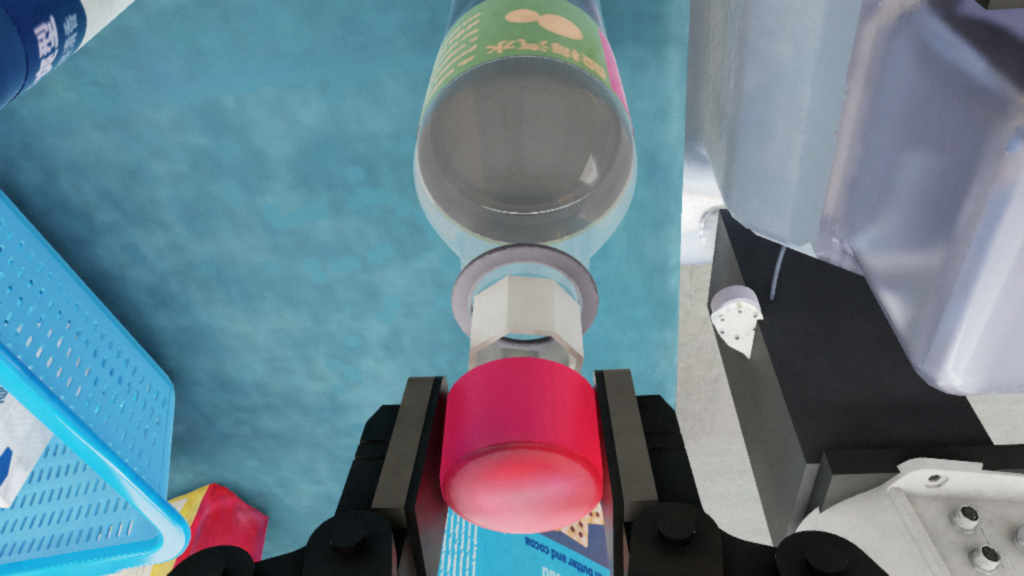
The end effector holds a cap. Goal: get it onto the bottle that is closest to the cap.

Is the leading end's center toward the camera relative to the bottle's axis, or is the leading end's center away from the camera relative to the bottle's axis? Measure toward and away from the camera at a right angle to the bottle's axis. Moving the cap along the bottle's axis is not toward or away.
Away
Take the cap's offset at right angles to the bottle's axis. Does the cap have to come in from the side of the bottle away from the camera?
Yes
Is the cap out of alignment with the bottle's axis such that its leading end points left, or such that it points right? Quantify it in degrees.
1 degree left
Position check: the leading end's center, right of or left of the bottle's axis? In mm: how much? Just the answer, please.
1 mm left
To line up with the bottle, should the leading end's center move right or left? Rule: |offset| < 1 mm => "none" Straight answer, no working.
none
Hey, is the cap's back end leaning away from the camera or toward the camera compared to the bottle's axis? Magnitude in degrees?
1 degree away
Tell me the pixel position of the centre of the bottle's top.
[524, 370]
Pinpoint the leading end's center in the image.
[521, 409]
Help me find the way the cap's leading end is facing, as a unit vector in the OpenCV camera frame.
[0.00, -0.66, 0.75]
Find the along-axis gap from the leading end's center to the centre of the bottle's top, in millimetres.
8
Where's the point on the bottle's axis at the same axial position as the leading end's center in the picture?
[524, 401]
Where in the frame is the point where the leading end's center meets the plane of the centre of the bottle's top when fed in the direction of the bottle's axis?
[522, 378]
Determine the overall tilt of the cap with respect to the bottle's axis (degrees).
1
